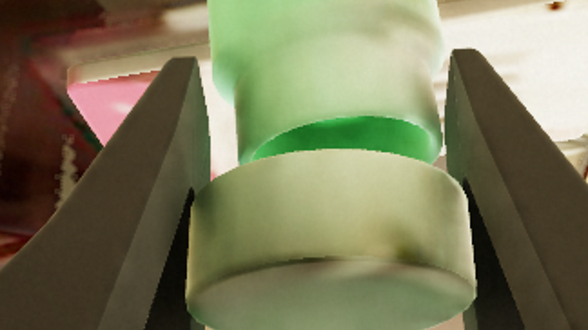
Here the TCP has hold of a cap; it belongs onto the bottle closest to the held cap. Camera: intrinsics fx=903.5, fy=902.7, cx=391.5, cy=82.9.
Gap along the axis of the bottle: 9.0 mm
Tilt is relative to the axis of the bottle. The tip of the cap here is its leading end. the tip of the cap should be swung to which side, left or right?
left
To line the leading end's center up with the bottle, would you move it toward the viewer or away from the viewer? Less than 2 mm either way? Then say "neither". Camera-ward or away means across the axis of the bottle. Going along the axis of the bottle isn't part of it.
Away
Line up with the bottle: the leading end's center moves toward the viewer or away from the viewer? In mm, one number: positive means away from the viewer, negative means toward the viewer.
+7.9
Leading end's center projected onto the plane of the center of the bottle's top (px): (321, 134)
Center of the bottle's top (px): (342, 161)
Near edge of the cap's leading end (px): (321, 146)
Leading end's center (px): (330, 208)
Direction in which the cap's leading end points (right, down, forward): [-0.06, -0.86, 0.51]
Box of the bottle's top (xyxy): [238, 111, 443, 203]
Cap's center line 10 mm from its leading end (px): (332, 298)
